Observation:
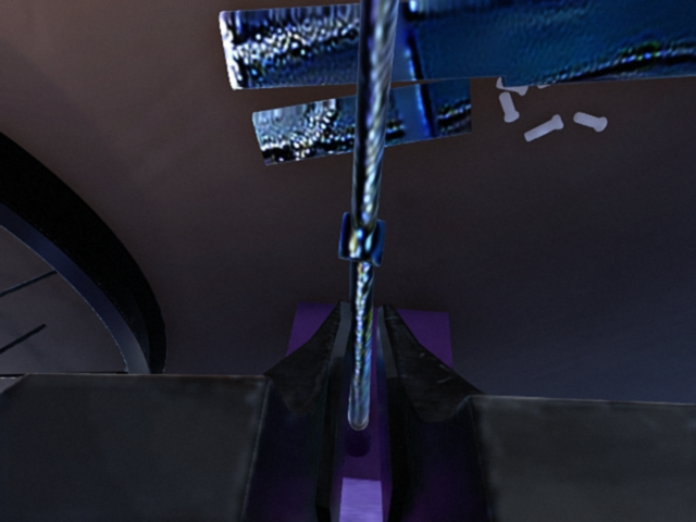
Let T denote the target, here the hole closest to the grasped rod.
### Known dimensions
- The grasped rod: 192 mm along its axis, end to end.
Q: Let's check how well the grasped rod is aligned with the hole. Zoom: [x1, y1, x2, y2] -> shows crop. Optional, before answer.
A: [290, 380, 420, 510]
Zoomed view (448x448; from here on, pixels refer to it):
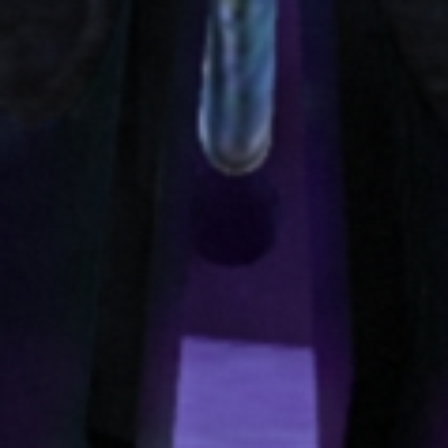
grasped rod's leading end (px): (236, 136)
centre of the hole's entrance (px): (232, 213)
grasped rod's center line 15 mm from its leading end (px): (241, 67)
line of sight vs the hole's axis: 26 degrees
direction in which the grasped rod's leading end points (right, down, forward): [-0.02, 0.73, 0.69]
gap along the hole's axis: 5 mm
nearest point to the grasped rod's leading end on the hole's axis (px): (233, 190)
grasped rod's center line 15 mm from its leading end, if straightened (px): (239, 66)
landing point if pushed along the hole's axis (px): (234, 160)

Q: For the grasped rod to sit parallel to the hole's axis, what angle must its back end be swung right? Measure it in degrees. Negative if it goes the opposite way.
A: 0

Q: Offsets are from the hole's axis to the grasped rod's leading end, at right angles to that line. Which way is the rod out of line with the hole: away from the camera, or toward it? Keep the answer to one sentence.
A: It is out of line away from the camera.
